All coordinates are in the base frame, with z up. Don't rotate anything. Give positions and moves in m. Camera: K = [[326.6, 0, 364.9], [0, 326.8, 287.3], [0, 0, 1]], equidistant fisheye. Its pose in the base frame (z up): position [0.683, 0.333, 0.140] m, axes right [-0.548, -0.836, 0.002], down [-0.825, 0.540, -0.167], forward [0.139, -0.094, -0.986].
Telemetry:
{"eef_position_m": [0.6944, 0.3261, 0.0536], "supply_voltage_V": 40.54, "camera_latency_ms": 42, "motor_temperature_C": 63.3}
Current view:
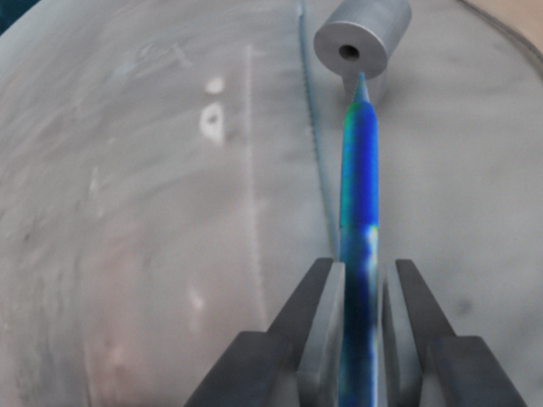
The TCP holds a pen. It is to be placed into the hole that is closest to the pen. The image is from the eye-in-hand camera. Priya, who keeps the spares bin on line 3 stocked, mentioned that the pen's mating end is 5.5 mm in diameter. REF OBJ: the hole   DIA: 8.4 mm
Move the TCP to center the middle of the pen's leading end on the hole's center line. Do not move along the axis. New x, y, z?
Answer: [0.7007, 0.3309, 0.0554]
